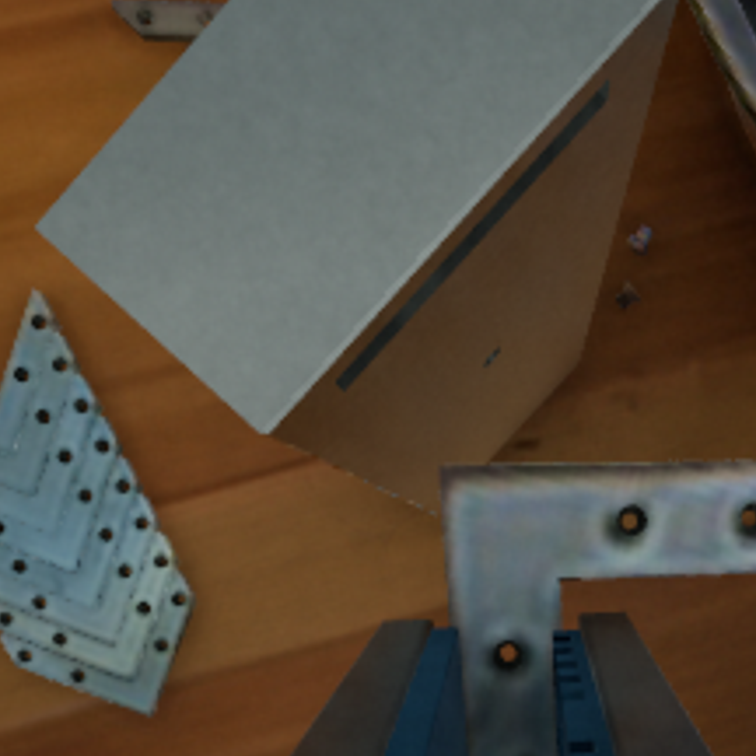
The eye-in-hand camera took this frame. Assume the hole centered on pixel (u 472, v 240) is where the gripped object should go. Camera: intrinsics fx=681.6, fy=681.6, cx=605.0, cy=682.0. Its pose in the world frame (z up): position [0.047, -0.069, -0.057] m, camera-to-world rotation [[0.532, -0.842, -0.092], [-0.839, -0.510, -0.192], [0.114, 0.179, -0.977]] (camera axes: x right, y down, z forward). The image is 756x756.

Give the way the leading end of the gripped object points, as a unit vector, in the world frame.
[0.19, 0.98, 0.00]

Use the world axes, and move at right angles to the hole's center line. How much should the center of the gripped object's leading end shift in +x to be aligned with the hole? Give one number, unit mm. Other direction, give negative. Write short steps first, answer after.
Move right ≈ 19.3 mm, along [0.97, -0.20, 0.13]
Move away from the camera ≈ -0.4 mm, along [0.12, -0.03, -0.99]
x: 19.3 × 0.97 + -0.4 × 0.12 = 18.7 mm
So: 18.7

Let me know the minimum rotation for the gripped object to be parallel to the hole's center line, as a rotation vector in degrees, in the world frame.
[0, 0, -1]

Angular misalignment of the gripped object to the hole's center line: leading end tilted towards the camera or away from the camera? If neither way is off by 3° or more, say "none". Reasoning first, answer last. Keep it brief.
If it were straight, the gripped object would be seen about 80° from end-on
It's seen about 81° from end-on
Its back end leans 81 - 80 = 1° away from the camera, so its leading end points towards the camera
So: none

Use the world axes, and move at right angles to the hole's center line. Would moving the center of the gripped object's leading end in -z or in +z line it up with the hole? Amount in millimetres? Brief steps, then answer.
Move right ≈ 19.3 mm, along [0.97, -0.20, 0.13]
Move away from the camera ≈ -0.4 mm, along [0.12, -0.03, -0.99]
z: 19.3 × 0.13 + -0.4 × -0.99 = 2.9 mm
So: 2.9 mm +z

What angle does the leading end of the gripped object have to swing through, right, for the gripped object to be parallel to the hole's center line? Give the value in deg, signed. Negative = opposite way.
1

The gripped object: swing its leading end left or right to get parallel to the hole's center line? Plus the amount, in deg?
1° right

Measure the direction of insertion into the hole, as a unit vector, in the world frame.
[0.20, 0.98, 0.00]
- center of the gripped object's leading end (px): [438, 465]
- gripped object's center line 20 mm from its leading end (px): [569, 588]
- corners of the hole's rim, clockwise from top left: [611, 75], [607, 101], [344, 391], [334, 382]
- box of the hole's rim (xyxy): [334, 75, 611, 391]
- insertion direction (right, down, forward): [-0.71, -0.67, -0.21]
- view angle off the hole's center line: 72°
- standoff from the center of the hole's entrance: 12.0 mm
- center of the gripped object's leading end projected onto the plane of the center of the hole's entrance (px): [354, 384]
